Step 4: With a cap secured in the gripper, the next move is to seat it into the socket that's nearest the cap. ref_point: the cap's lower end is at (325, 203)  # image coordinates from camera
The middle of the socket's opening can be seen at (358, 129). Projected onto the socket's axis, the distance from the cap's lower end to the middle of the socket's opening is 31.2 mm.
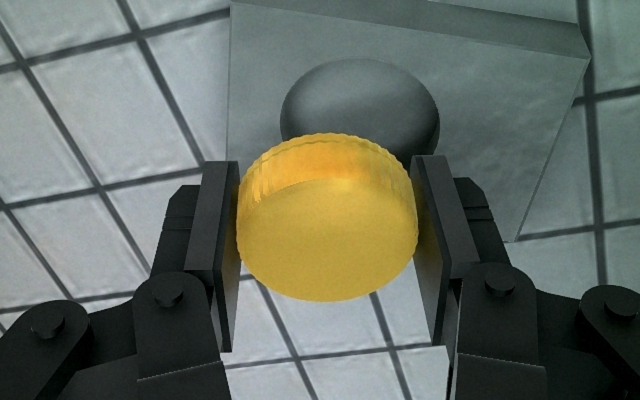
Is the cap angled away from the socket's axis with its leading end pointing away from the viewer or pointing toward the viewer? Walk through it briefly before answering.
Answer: Leading end at (325, 203)
10 mm back along its center line: (327, 234)
If it were straight, that would be at (320, 232)
The difference has a component of 1.1 px away from the viewer
At about 3.46 px/mm, that's 1.1 / 3.46 = 0.3 mm
Its rear end leans asin(0.3 / 10) = 2° that way, so its leading end points toward the viewer
So: Toward

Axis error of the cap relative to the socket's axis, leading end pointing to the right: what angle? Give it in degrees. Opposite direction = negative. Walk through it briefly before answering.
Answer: Leading end at (325, 203)
10 mm back along its center line: (327, 234)
If it were straight, that would be at (320, 232)
The difference has a component of 6.9 px to the right
At about 4.66 px/mm, that's 6.9 / 4.66 = 1.5 mm
Its rear end leans asin(1.5 / 10) = 9° that way, so its leading end points to the left
So: -9

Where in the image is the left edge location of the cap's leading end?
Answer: (236, 200)

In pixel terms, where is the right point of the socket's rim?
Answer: (438, 140)

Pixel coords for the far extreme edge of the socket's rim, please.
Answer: (349, 191)

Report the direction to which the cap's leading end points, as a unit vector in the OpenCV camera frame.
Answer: [-0.04, -0.66, 0.75]

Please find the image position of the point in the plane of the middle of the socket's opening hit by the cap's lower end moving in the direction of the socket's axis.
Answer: (337, 128)

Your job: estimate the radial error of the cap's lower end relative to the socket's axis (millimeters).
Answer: 5.6
